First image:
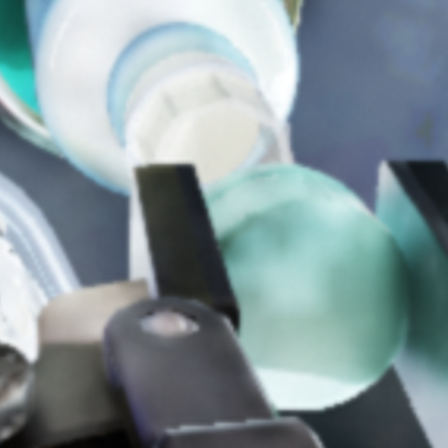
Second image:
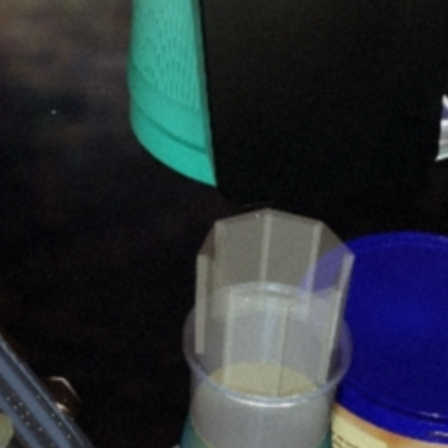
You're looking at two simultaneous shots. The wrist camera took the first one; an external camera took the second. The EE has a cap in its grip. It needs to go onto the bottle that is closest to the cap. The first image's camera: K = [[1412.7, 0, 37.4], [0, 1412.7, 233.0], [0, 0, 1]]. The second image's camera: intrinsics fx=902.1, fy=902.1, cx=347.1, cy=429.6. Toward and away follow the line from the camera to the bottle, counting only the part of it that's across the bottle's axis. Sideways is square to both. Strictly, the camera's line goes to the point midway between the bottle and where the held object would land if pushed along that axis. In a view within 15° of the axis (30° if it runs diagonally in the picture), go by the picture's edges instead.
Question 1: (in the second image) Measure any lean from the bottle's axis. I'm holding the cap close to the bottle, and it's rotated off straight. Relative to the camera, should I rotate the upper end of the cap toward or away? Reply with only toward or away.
toward
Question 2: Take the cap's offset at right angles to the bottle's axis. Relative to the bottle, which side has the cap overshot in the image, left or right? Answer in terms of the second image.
Left
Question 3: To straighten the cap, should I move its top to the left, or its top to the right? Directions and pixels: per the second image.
Top to the left
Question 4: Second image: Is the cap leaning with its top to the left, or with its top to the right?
Top to the right
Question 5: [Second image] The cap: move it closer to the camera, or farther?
Farther
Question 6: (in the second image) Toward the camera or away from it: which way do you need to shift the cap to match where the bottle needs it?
Away
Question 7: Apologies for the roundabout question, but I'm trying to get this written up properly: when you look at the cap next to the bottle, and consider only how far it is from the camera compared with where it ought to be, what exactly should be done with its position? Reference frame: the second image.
Move it farther from the camera
